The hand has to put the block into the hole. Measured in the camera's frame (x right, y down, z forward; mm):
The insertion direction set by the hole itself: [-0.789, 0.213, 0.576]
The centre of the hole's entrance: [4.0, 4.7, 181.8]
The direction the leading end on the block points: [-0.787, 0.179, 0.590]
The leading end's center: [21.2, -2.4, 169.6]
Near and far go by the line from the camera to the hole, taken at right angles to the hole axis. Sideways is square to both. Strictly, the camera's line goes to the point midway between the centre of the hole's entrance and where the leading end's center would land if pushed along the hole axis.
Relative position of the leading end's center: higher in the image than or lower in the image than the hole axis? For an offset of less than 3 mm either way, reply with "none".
none
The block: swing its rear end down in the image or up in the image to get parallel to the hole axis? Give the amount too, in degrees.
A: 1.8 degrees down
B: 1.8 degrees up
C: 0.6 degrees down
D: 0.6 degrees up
B
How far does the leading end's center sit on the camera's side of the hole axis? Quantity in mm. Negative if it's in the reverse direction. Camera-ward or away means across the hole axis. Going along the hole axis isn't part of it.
-0.6
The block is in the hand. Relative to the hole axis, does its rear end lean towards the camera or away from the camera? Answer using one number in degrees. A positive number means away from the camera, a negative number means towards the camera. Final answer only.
-1.0
